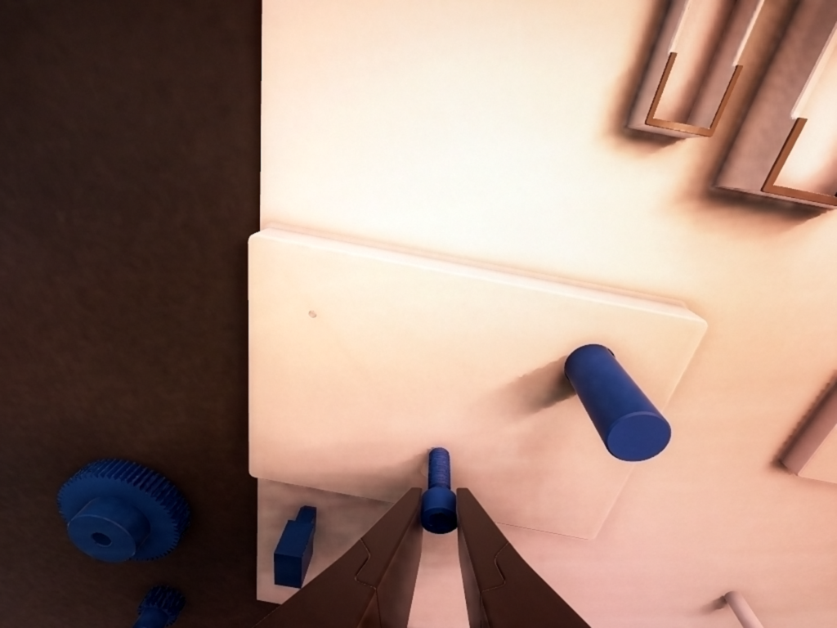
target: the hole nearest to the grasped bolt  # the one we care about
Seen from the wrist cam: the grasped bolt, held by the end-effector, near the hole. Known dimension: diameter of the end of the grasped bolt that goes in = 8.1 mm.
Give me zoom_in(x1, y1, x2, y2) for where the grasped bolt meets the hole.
zoom_in(350, 410, 510, 570)
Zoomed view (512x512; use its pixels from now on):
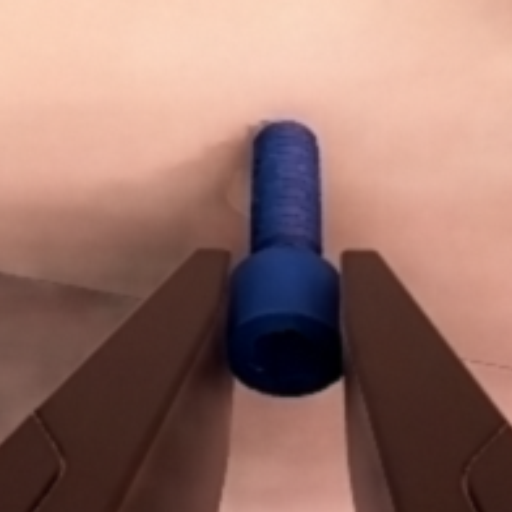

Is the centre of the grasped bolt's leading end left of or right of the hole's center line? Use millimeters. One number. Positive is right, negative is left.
2.6

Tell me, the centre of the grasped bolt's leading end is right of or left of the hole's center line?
right

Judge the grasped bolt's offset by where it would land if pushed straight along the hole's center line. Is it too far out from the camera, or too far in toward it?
Too far in toward the camera, 8.7 mm.

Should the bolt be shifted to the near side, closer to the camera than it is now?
No

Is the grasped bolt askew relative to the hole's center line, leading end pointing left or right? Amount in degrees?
1° left
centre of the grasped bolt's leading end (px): [286, 146]
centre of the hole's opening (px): [263, 191]
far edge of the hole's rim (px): [262, 218]
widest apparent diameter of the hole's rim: 71 px
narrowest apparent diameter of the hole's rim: 54 px
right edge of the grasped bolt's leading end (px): [319, 147]
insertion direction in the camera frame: [0.07, -0.39, 0.92]
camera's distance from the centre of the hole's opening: 16.4 cm
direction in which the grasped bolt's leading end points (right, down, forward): [0.05, -0.40, 0.91]
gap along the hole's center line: 1.3 mm
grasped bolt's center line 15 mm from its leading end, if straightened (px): [283, 245]
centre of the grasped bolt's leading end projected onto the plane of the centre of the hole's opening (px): [286, 138]
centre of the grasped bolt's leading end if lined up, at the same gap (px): [262, 199]
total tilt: 1°
